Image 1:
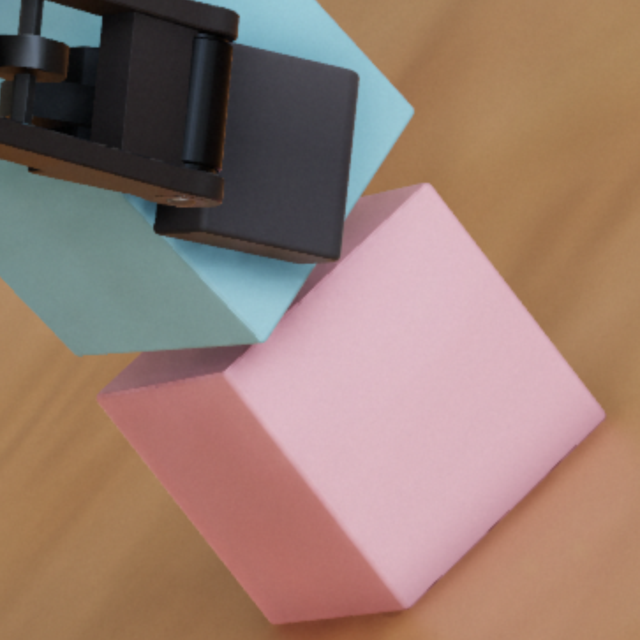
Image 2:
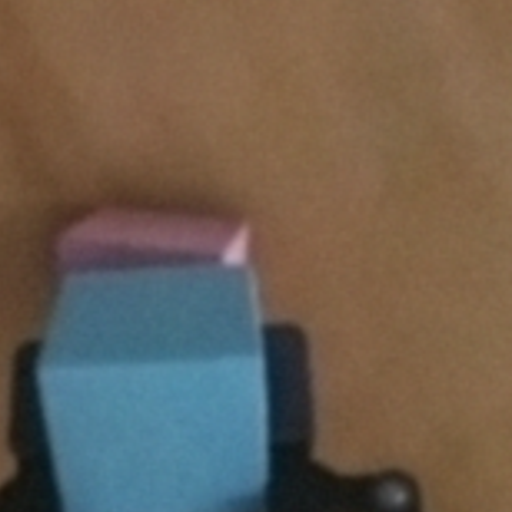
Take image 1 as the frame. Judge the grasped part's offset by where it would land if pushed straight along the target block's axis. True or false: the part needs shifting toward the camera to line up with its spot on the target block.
False
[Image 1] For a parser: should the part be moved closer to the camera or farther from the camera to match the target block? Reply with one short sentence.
It should be moved farther from the camera.
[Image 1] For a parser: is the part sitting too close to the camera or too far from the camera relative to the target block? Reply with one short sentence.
It is too close to the camera.
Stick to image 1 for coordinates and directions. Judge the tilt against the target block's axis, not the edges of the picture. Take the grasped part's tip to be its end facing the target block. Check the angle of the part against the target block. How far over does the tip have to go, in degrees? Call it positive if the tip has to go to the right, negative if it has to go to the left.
-5°
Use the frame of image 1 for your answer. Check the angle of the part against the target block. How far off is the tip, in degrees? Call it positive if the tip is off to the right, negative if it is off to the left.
+5°
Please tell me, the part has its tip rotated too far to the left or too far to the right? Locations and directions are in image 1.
Too far to the right.
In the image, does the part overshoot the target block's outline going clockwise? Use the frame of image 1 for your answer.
No.
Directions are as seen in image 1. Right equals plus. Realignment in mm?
-2.2 mm
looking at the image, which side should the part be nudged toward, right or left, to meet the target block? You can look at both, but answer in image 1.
left
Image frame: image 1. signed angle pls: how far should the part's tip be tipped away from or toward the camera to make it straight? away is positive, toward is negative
-14°
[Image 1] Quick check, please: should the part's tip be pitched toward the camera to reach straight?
Yes
